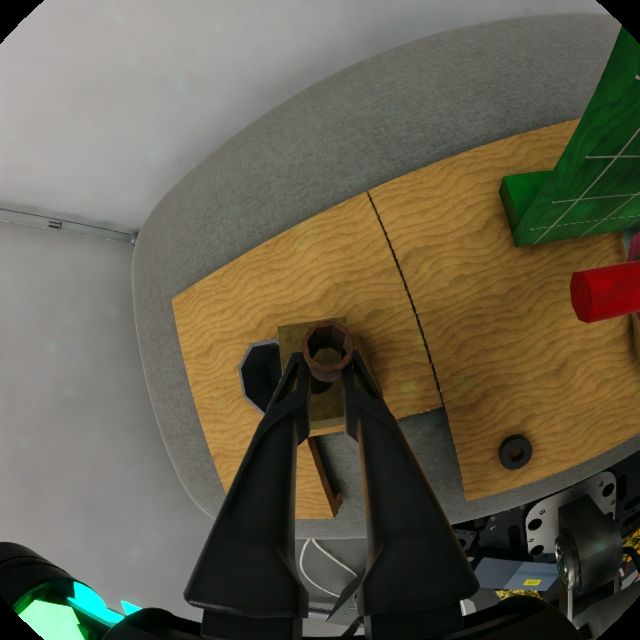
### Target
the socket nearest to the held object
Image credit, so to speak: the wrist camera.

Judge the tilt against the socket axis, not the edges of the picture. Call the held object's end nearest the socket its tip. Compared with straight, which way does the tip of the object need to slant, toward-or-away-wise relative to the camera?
Toward the camera

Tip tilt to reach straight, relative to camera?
12° toward the camera.

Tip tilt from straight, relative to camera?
12° away from the camera.

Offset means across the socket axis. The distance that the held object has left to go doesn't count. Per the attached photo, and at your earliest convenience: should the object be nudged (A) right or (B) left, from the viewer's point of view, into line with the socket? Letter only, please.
B

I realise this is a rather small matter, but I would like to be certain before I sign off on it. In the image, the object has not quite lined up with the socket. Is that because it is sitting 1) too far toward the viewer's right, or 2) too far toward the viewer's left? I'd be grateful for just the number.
1

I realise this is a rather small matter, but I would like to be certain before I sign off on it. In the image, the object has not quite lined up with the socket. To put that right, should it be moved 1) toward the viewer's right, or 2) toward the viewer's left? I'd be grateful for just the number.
2

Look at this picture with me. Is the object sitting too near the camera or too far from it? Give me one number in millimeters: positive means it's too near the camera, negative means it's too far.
+2 mm

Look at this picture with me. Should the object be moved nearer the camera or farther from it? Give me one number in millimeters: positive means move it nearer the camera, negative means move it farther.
-2 mm
